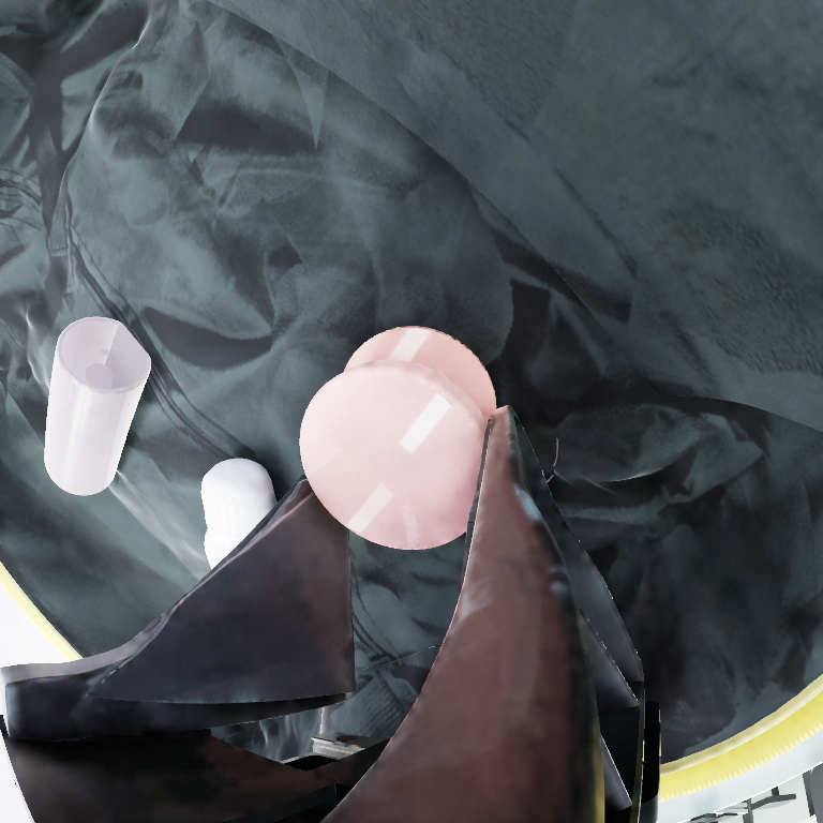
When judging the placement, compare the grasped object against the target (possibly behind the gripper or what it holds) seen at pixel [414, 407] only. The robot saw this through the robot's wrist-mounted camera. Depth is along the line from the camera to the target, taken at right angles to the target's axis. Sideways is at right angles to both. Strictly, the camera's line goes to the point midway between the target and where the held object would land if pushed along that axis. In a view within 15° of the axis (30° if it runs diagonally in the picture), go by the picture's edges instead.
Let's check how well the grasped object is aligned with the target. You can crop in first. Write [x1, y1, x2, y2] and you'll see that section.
[230, 240, 570, 580]
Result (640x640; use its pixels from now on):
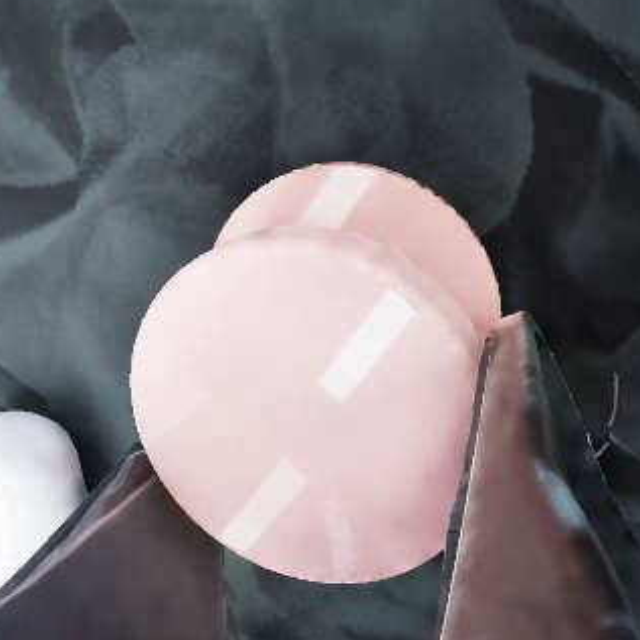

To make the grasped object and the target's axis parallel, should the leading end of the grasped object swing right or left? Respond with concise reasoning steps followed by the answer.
Leading end at [314, 407]
10 mm back along its center line: [290, 437]
If it were straight, that would be at [294, 441]
The difference has a component of 5.8 px left
At about 7.06 px/mm, that's 5.8 / 7.06 = 0.8 mm
Its back end leans asin(0.8 / 10) = 5° that way, so its leading end points right
So: left
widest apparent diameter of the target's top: 305 px
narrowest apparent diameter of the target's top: 272 px
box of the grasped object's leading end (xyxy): [153, 224, 500, 557]
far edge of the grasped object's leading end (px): [243, 523]
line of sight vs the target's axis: 27°
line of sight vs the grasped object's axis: 33°
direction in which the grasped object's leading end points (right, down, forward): [0.31, -0.34, 0.89]
